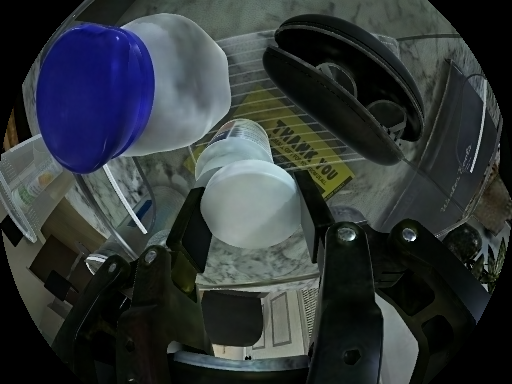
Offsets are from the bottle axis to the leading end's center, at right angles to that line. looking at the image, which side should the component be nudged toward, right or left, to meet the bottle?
left

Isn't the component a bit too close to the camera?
Yes

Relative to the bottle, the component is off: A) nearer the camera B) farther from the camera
A

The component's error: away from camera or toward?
Toward the camera.
